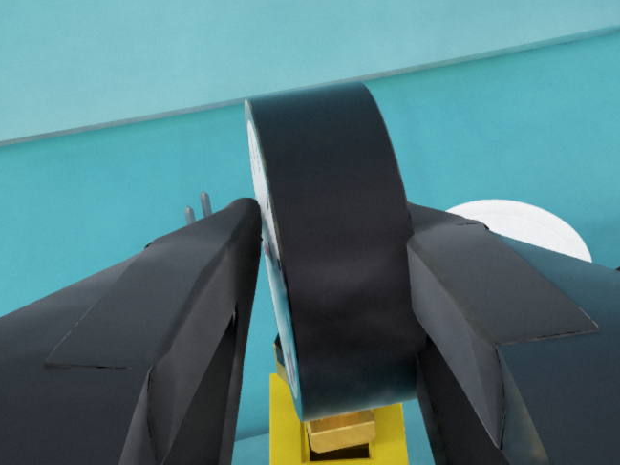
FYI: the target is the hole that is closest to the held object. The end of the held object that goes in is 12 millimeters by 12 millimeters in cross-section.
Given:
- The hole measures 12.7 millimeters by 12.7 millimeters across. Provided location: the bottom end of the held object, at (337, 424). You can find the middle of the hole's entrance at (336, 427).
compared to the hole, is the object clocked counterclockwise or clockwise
counterclockwise

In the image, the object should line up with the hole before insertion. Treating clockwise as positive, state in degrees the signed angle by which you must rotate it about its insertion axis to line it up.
+9°

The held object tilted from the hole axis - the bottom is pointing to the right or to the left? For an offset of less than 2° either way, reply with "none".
none

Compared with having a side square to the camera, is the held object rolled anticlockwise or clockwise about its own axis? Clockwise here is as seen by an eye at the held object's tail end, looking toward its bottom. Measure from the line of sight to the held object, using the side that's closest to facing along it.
Anticlockwise

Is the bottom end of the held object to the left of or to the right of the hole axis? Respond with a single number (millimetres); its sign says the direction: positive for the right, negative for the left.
0.2

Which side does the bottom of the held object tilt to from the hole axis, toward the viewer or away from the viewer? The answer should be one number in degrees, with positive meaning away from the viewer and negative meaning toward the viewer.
-2

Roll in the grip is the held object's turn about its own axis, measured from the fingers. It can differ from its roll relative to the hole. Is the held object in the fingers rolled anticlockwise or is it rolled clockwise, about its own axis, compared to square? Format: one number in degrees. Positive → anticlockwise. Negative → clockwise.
10

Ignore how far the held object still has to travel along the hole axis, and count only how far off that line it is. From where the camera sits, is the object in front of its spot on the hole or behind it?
in front

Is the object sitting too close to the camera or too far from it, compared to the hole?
Too close

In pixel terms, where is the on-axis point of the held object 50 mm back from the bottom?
(328, 249)

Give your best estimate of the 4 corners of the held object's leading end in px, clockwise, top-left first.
(303, 405), (359, 394), (373, 444), (314, 456)

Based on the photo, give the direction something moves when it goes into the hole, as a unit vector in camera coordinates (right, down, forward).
[0.05, 0.74, 0.67]

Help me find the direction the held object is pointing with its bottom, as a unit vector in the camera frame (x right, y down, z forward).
[0.05, 0.76, 0.65]

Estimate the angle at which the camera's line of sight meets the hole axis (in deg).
30°

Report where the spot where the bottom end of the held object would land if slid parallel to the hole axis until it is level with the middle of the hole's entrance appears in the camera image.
(338, 436)
